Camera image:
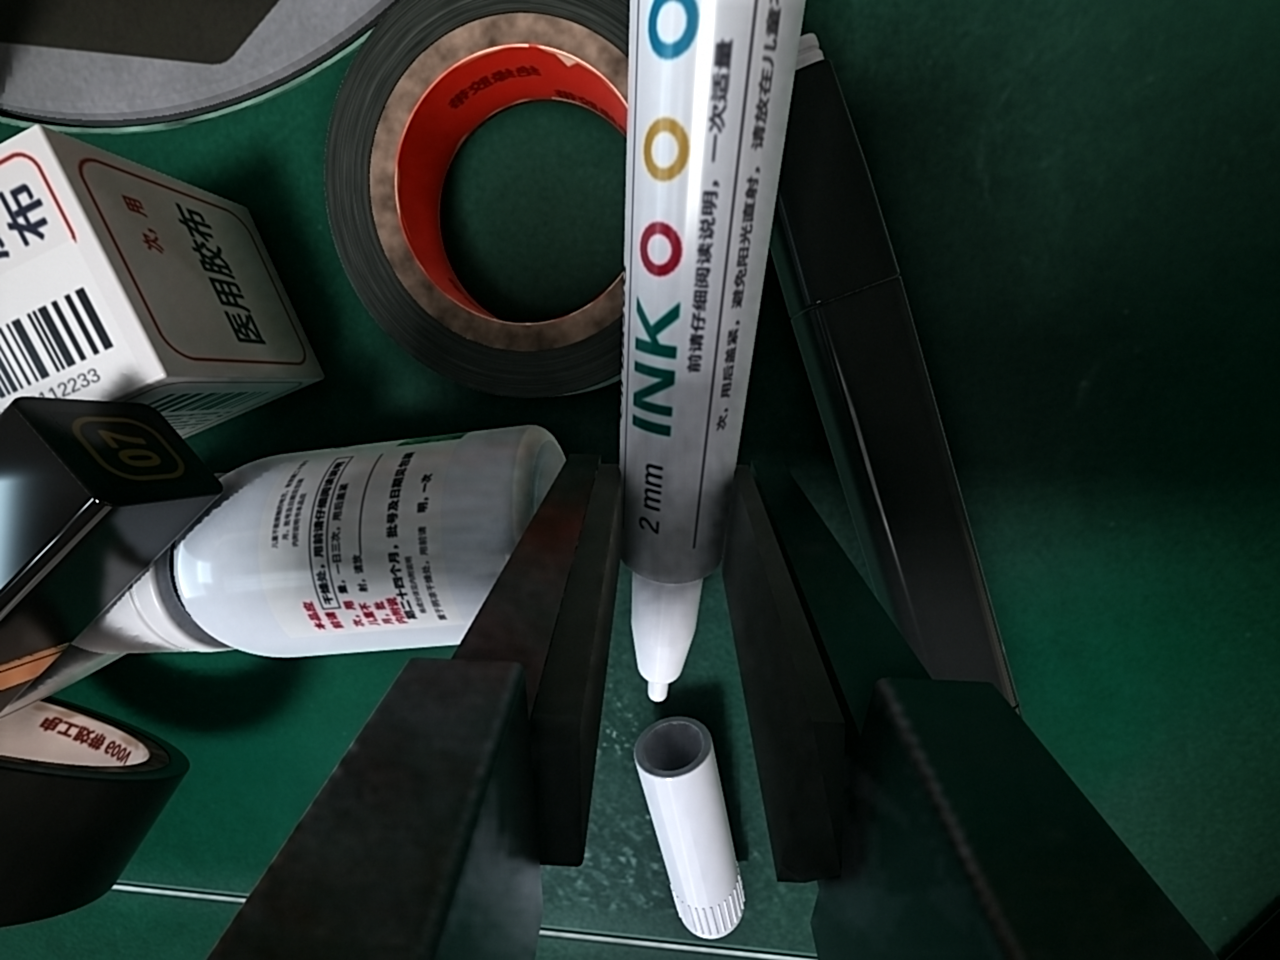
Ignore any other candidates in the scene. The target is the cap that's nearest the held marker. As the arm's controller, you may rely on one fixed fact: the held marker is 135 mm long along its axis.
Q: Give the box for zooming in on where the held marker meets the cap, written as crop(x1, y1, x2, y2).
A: crop(460, 510, 850, 900)
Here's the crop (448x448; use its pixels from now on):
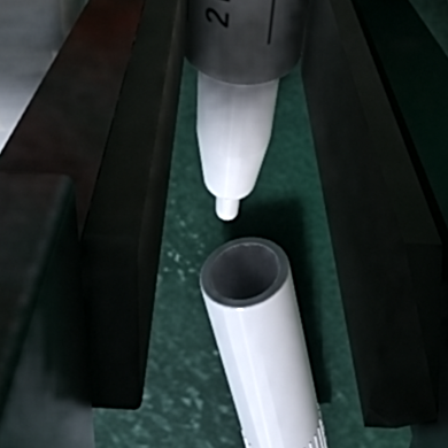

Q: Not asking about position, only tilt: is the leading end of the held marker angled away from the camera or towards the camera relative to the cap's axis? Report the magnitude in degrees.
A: 15° away

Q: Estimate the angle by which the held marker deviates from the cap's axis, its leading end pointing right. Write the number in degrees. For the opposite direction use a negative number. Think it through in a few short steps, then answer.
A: Leading end at (226, 215)
30 mm back along its center line: (239, 60)
If it were straight, that would be at (181, 36)
The difference has a component of 48.5 px right
At about 7.67 px/mm, that's 48.5 / 7.67 = 6.3 mm
Its rear end leans asin(6.3 / 30) = 12° that way, so its leading end points left
Answer: -12

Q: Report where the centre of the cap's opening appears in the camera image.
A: (244, 270)

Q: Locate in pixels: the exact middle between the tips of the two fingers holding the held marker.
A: (244, 2)

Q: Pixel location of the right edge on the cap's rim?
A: (277, 260)

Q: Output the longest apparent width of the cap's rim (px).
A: 70

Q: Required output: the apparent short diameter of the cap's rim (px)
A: 53

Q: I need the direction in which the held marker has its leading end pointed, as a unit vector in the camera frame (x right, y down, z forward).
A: [-0.04, 0.85, 0.52]

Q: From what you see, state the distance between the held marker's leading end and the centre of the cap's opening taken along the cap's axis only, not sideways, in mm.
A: 13.6

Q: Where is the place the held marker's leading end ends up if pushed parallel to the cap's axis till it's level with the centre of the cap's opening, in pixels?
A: (243, 285)

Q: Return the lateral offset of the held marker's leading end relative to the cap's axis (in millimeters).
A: 3.1
